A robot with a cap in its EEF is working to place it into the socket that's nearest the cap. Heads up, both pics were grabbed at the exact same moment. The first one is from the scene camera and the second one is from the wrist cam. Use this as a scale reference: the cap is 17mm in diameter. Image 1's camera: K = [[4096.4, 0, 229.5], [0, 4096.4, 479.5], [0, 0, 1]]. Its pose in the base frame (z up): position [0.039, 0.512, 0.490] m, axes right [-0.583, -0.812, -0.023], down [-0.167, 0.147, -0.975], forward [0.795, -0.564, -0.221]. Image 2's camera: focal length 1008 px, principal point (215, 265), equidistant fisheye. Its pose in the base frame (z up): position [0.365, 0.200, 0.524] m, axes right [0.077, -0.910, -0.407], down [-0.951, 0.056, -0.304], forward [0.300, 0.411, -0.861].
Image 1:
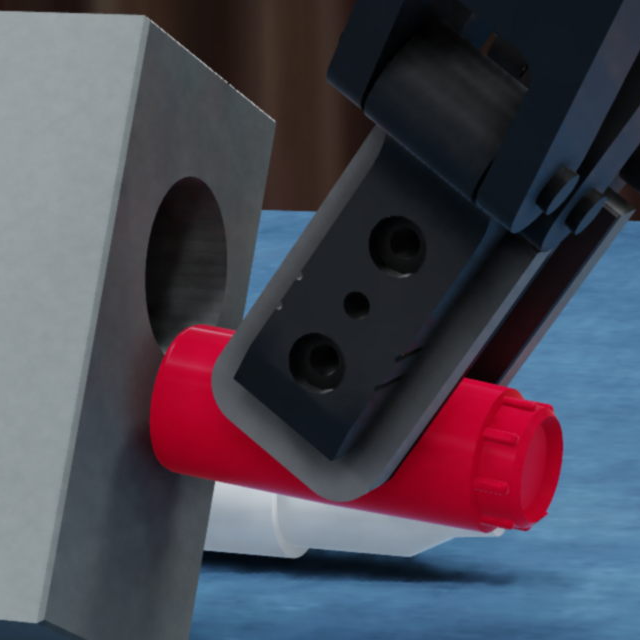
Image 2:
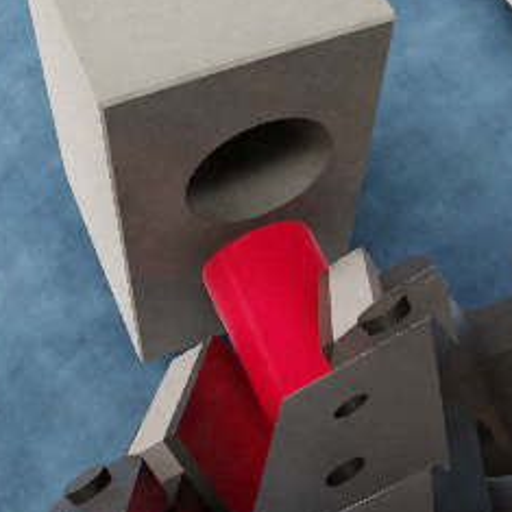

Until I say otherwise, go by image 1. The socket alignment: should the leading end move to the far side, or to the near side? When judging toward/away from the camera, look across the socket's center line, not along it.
far side

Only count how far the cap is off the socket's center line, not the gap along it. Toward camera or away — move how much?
5.1 mm away from the camera.

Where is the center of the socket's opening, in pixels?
(186, 270)

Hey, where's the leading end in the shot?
(183, 397)

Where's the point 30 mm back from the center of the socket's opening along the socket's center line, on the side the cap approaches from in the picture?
(430, 284)

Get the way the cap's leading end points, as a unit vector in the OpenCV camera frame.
[-0.89, -0.19, 0.41]

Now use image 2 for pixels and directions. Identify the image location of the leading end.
(255, 253)

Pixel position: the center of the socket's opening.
(260, 172)

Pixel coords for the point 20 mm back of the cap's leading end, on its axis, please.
(315, 375)

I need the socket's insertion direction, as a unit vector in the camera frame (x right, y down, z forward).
[-0.38, -0.80, 0.46]

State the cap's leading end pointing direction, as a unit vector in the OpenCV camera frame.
[-0.40, -0.84, 0.36]

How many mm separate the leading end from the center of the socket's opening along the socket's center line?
3.1 mm

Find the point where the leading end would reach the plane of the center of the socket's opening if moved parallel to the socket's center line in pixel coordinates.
(247, 236)

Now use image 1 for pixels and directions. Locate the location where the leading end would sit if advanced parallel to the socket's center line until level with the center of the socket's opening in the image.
(159, 395)
